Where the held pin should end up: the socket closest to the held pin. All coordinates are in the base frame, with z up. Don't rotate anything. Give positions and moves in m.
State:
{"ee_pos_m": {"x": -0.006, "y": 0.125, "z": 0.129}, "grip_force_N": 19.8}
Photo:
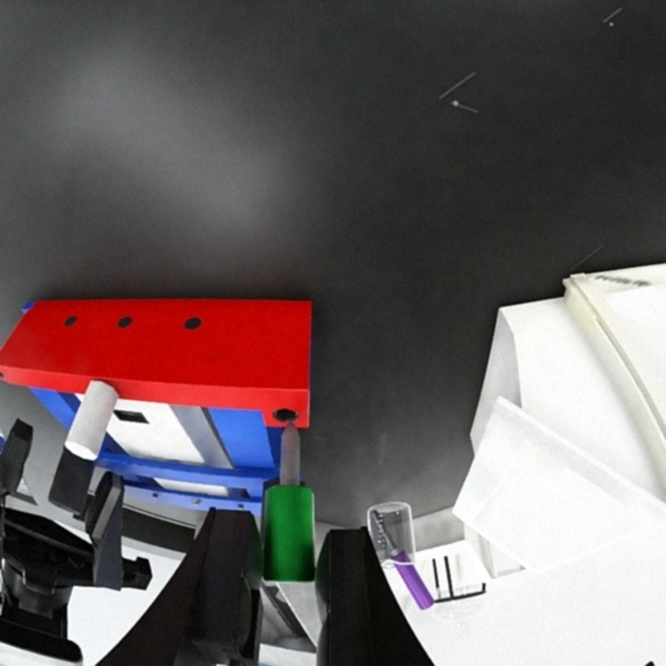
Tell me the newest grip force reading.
19.8 N
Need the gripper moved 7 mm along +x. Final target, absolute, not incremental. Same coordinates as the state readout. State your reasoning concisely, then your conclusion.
Now at {"x": -0.006, "y": 0.125, "z": 0.129}
Move by {"x": 0.007, "y": 0.000, "z": 0.000}
x: -0.006 + 0.007 = 0.001
y: 0.125 + 0.000 = 0.125
z: 0.129 + 0.000 = 0.129
=> {"x": 0.001, "y": 0.125, "z": 0.129}
